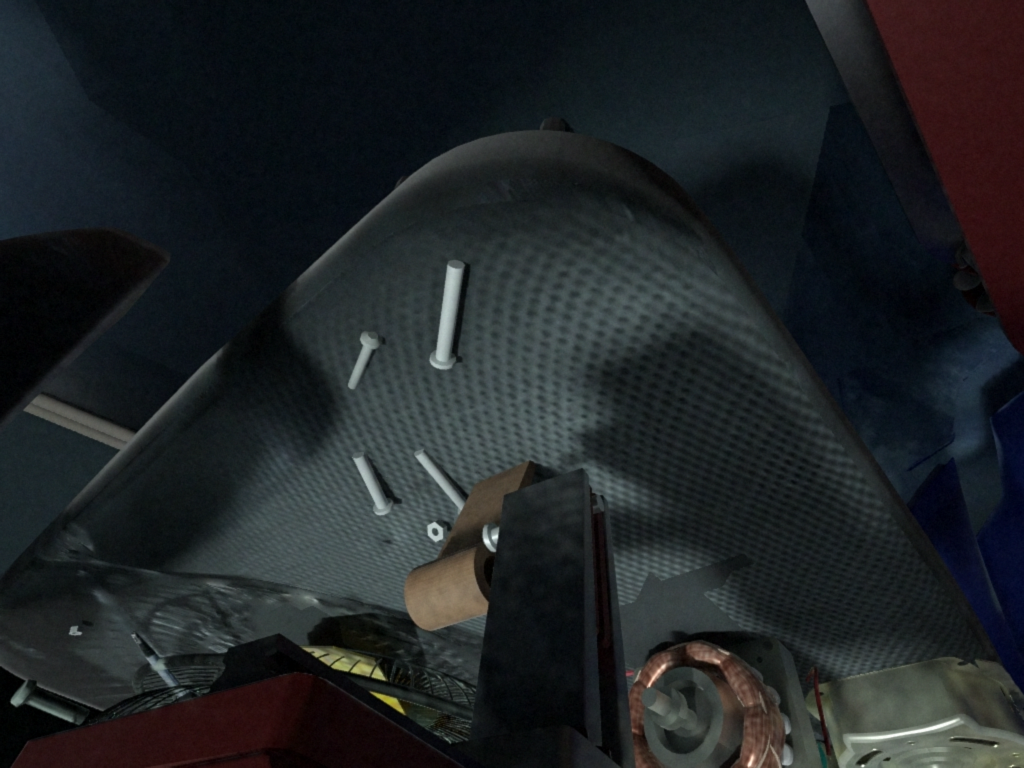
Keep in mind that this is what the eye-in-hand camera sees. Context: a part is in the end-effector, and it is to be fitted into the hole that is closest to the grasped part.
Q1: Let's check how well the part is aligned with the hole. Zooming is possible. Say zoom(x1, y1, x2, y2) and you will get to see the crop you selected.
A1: zoom(400, 470, 550, 620)
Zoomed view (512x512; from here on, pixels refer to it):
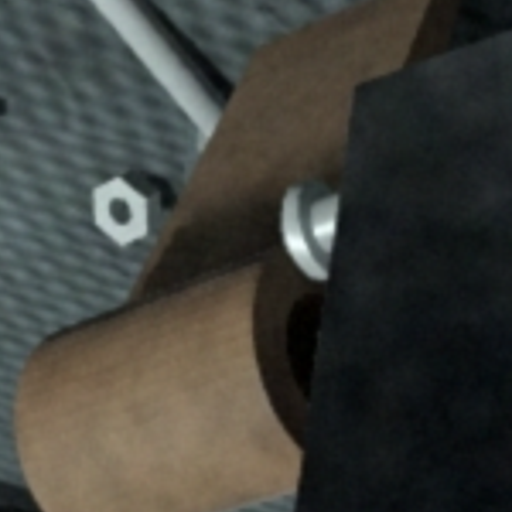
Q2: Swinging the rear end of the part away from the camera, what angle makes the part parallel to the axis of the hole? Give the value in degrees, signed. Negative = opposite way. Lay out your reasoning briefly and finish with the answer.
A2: If it were straight, the part would be seen about 55° from end-on
It's seen about 61° from end-on
Its rear end leans 61 - 55 = 6° further from the camera, so its leading end points nearer to the camera
Answer: -6
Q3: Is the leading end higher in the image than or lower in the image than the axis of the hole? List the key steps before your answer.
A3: Leading end at [297, 234], hole at [325, 354]
Gap along the axis ≈ 2.8 mm
Pushed straight in, it lands at [271, 244]
Its miss has a component of 121.8 px toward the top of the picture
Scale that way ≈ 12.46 px/mm
Offset = 121.8 / 12.46 = 9.8 mm
Answer: higher
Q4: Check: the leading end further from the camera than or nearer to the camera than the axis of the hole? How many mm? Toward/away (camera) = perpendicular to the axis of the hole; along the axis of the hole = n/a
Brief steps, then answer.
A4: Leading end at [297, 234], hole at [325, 354]
Gap along the axis ≈ 2.8 mm
Pushed straight in, it lands at [271, 244]
Its miss has a component of 17.4 px nearer to the camera
Scale that way ≈ 7.06 px/mm
Offset = 17.4 / 7.06 = 2.5 mm
Answer: nearer, 2.5 mm
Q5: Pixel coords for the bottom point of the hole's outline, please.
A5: [345, 417]
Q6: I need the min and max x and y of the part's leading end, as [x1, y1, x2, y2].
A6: [271, 187, 322, 282]
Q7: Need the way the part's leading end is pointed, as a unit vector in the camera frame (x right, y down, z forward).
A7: [-0.86, 0.36, 0.37]
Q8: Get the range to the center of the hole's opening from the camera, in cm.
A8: 17.5 cm
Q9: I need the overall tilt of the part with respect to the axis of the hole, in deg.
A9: 7 degrees
